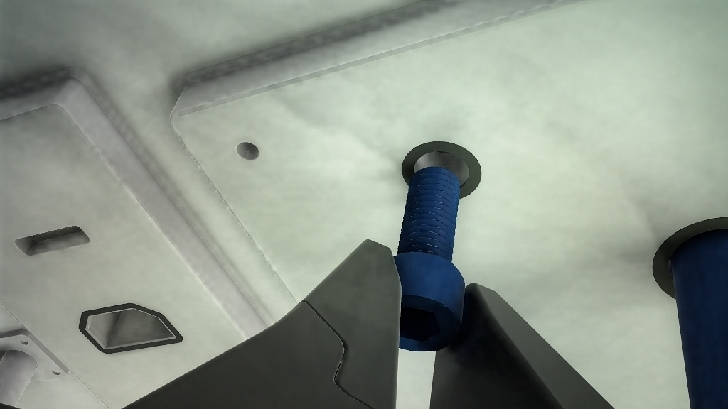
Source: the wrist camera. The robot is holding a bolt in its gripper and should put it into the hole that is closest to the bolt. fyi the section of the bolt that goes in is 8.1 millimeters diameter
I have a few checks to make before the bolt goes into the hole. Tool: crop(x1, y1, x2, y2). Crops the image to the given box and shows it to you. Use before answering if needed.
crop(290, 120, 570, 400)
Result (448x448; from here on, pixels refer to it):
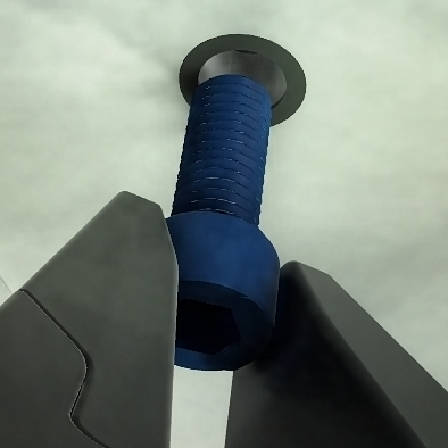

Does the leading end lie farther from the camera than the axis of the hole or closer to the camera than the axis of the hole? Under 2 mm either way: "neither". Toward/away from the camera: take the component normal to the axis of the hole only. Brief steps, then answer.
Leading end at (231, 104), hole at (242, 83)
Gap along the axis ≈ 1.5 mm
Pushed straight in, it lands at (233, 94)
Its miss has a component of 11.5 px farther from the camera
Scale that way ≈ 7.44 px/mm
Offset = 11.5 / 7.44 = 1.5 mm
Answer: neither

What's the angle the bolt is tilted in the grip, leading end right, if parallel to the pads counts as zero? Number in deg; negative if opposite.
-1

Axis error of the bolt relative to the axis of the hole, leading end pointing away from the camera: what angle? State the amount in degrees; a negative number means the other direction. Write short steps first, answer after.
If it were straight, the bolt would be seen about 42° from end-on
It's seen about 43° from end-on
Its rear end leans 43 - 42 = 1° farther from the camera, so its leading end points closer to the camera
Answer: -1
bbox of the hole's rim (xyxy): [198, 49, 286, 116]
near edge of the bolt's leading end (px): (236, 73)
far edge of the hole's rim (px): (237, 116)
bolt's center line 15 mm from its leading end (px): (215, 213)
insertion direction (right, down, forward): [0.16, -0.68, 0.71]
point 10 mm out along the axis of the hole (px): (232, 153)
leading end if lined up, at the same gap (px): (240, 93)
